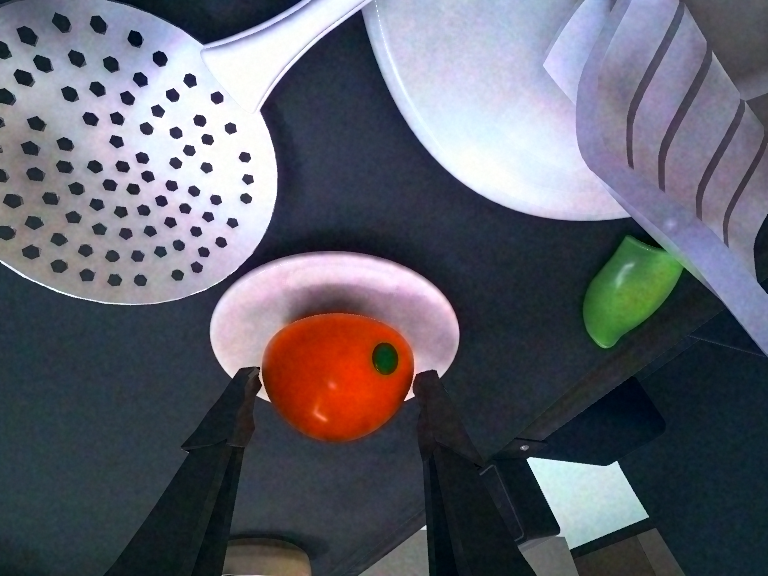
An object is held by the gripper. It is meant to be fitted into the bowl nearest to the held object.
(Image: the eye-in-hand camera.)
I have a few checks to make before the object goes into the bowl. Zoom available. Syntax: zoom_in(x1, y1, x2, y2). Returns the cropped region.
zoom_in(140, 120, 530, 510)
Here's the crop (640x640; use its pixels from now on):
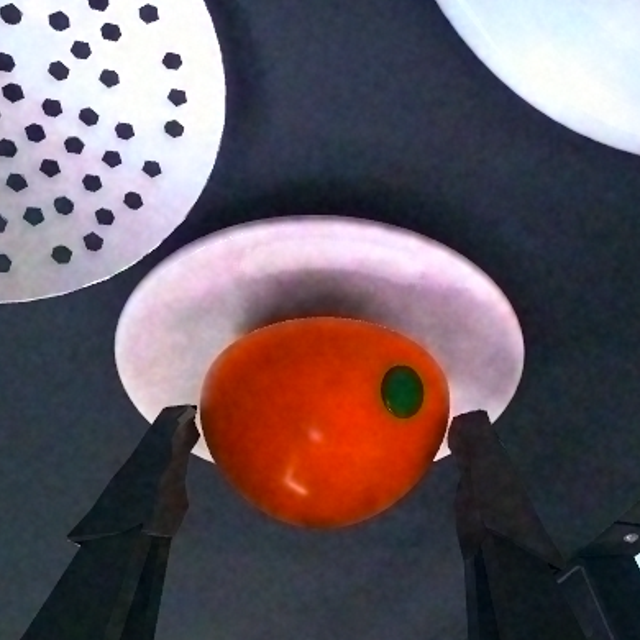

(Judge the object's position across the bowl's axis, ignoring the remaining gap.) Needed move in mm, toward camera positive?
-3.6 mm

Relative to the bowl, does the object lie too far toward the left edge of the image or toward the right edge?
It lies too far toward the right edge.

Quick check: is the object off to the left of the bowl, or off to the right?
It's off to the right.

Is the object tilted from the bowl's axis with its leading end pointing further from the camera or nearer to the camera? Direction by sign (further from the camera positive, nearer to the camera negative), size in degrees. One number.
1

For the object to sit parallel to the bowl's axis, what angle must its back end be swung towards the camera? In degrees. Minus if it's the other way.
-1

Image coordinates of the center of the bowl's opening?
(325, 383)

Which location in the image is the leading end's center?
(327, 402)

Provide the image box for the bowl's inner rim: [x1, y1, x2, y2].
[133, 243, 503, 476]

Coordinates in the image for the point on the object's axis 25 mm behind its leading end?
(323, 501)

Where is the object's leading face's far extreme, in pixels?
(324, 470)

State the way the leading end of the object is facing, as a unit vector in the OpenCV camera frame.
[-0.05, -0.65, 0.76]

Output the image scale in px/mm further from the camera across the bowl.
2.5

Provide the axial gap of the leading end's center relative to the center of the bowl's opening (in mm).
8.5 mm

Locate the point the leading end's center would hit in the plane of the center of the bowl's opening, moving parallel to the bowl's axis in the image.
(328, 374)

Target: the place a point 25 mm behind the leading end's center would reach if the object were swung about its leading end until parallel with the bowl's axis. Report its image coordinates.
(323, 502)

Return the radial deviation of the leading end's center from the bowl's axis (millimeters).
3.7 mm
